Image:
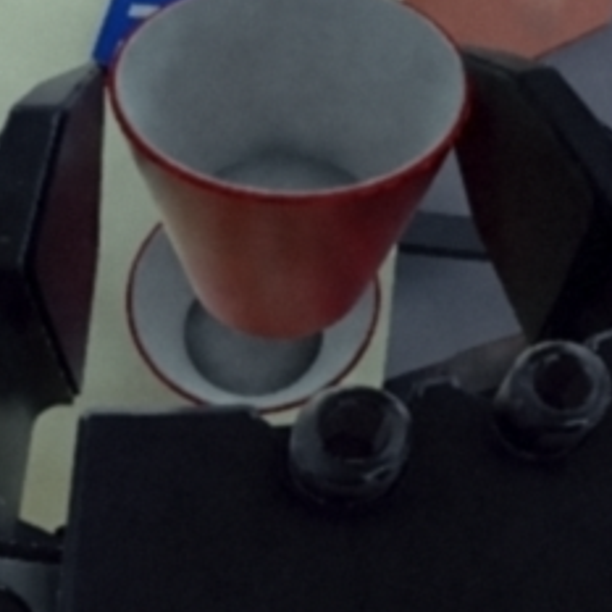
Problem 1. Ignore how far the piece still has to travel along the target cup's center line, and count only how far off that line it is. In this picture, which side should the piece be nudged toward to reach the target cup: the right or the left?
It should be nudged toward the left.
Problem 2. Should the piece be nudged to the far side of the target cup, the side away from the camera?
No
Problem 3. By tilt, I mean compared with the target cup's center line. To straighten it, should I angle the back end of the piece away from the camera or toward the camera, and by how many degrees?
Toward the camera, 16 degrees
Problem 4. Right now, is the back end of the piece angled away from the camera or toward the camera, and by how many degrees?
Away from the camera, 16 degrees
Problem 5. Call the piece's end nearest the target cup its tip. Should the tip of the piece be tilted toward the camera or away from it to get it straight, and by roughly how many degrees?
Away from the camera, 16°
